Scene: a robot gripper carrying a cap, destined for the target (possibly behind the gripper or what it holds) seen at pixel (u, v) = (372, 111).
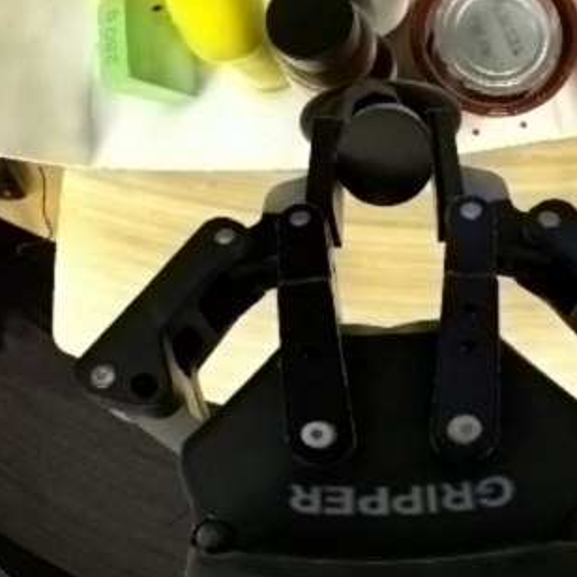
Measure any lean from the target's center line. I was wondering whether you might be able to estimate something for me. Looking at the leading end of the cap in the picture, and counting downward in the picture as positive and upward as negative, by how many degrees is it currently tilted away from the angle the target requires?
-9°
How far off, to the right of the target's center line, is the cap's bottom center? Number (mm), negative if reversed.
4.9
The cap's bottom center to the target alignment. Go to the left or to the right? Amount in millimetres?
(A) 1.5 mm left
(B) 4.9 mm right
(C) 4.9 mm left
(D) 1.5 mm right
C
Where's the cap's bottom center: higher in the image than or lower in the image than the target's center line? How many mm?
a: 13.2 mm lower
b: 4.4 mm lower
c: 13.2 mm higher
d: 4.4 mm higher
a
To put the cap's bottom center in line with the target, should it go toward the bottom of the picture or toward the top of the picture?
up
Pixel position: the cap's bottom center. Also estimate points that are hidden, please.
(385, 146)
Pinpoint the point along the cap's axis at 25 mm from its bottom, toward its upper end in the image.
(384, 156)
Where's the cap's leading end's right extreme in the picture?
(430, 145)
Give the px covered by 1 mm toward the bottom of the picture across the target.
2.8
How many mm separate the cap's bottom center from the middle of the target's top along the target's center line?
Unclear from nearly end-on: about 0 to 18 mm. A side view would help.
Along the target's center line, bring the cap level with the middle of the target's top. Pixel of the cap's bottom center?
(386, 147)
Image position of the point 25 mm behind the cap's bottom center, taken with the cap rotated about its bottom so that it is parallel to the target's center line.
(380, 142)
